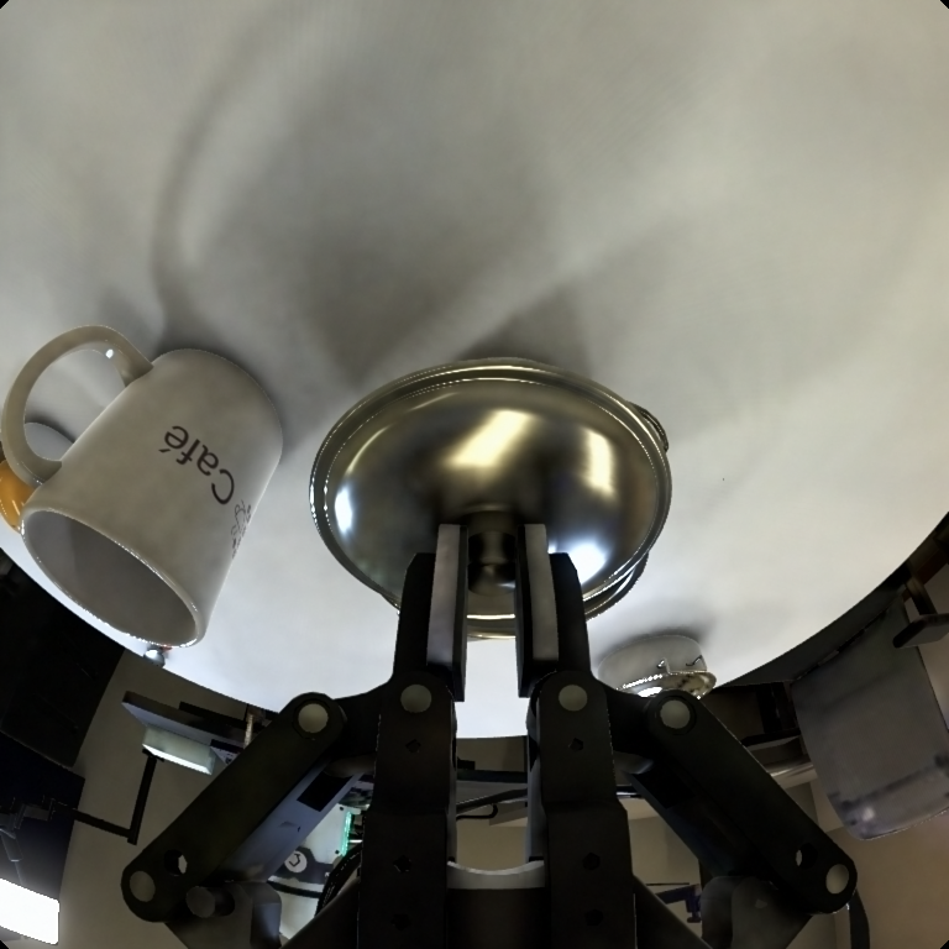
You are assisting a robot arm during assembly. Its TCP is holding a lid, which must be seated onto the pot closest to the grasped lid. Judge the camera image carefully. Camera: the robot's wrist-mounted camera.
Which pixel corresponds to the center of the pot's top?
[507, 571]

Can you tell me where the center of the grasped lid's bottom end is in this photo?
[491, 525]

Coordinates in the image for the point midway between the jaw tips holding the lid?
[492, 546]

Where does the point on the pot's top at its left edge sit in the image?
[366, 572]

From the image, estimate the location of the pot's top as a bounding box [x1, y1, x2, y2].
[363, 460, 650, 639]

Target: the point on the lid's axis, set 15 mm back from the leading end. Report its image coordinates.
[492, 570]

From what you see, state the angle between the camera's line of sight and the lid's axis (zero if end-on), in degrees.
48 degrees

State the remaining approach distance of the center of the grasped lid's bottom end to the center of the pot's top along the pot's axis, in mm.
8 mm

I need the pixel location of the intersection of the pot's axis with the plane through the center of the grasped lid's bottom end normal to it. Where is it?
[508, 592]

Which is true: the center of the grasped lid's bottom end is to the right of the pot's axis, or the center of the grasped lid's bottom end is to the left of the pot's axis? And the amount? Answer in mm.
left, 4 mm

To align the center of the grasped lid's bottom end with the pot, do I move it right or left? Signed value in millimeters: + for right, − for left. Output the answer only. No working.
4

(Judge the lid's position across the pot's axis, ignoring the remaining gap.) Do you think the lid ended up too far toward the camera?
Yes

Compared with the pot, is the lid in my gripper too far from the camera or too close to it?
It's too close to the camera.

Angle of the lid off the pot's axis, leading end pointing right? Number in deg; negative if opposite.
-1

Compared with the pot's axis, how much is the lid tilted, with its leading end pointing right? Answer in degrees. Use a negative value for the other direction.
-1

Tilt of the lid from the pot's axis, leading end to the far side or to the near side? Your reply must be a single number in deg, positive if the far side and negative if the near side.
0
